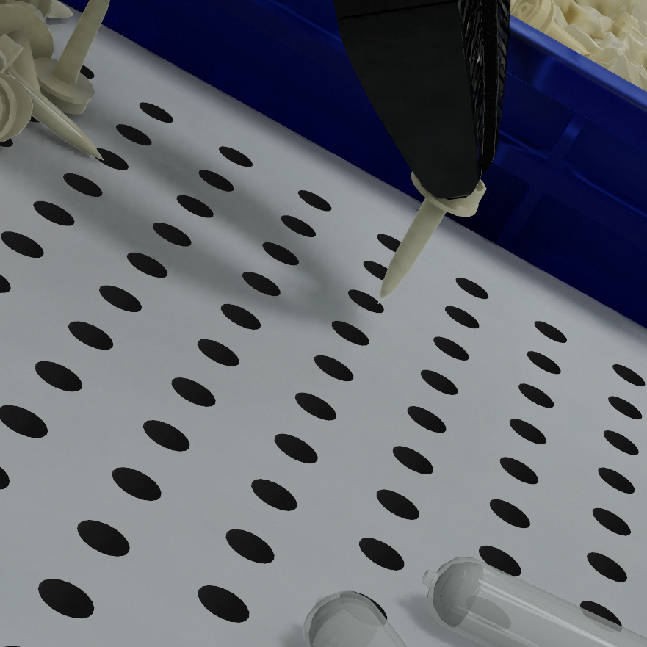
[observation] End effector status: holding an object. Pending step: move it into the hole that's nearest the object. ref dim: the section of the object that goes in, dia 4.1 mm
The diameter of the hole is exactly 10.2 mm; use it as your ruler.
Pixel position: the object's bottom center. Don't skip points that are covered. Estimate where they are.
[377, 304]

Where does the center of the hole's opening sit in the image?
[350, 333]

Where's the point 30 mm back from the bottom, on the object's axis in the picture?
[438, 201]

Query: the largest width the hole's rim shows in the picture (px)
42 px

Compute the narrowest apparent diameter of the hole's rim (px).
15 px

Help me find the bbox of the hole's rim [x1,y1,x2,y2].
[331, 320, 369, 345]

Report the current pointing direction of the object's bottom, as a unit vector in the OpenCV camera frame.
[-0.47, 0.80, 0.38]

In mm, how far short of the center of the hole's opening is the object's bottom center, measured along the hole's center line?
9.2 mm

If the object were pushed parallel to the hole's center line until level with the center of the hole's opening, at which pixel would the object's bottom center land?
[360, 335]

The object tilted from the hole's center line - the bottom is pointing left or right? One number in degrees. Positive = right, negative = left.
-0.7

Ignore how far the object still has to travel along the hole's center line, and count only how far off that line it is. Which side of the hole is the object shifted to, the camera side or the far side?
The far side, 1.8 mm.

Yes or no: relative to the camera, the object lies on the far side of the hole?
Yes

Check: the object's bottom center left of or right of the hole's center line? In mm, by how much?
Right, 2.3 mm

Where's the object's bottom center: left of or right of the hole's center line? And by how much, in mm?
Right, 2.3 mm
